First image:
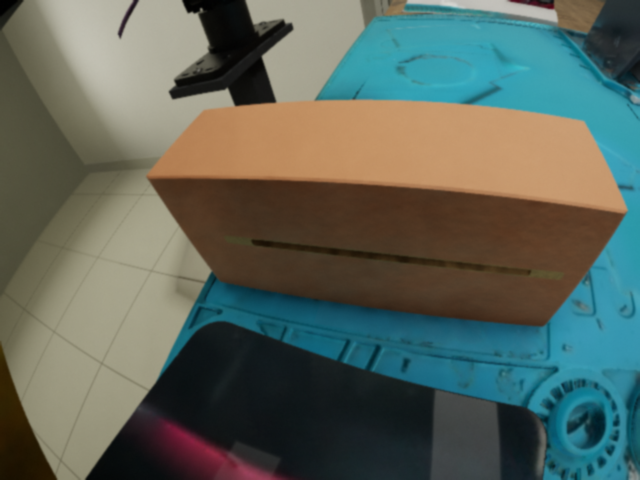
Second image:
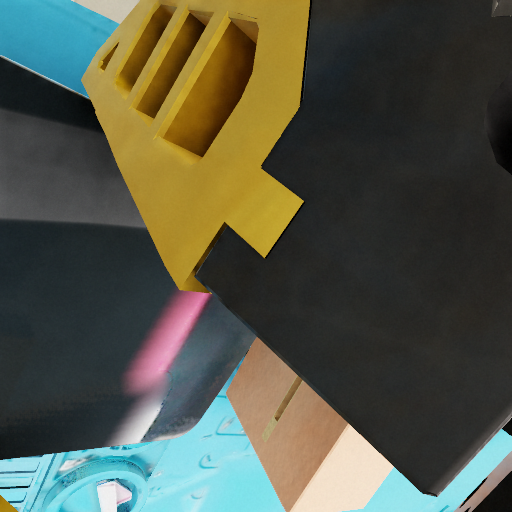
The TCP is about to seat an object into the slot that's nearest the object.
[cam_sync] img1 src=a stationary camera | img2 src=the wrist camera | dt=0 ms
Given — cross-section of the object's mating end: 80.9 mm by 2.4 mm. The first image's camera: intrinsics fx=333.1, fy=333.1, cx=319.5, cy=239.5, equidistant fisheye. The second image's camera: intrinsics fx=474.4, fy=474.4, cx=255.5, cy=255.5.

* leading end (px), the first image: [364, 369]
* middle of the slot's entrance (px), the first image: [384, 257]
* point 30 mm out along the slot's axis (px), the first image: [361, 362]
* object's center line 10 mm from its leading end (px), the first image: [346, 411]
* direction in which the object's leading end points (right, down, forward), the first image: [0.40, -0.61, 0.69]
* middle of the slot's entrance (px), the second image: [329, 329]
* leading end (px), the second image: [256, 334]
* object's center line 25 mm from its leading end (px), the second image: [192, 328]
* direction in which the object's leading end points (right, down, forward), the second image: [0.64, 0.19, 0.74]
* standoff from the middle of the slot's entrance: 33.3 mm
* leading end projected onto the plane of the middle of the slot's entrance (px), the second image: [337, 346]
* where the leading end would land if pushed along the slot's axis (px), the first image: [391, 242]
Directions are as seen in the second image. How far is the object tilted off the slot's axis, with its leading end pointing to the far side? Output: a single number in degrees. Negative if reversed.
14
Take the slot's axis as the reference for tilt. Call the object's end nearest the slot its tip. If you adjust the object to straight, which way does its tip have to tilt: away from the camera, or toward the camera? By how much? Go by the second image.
Toward the camera, 14 degrees
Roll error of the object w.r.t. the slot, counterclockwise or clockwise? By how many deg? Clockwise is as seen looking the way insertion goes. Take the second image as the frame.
clockwise, 1°
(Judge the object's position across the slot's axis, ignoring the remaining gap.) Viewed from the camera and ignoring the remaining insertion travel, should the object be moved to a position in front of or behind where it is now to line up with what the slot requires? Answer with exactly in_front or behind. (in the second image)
behind
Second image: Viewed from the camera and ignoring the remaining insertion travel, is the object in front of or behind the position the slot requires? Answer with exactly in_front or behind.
in_front
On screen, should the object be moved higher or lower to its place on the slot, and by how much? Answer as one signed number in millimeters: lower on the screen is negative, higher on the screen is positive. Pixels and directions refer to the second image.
+5.1 mm
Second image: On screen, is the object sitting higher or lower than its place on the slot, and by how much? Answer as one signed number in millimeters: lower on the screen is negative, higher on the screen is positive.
-5.1 mm
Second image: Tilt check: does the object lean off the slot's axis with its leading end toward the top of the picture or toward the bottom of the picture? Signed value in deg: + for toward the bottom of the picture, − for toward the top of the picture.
-1
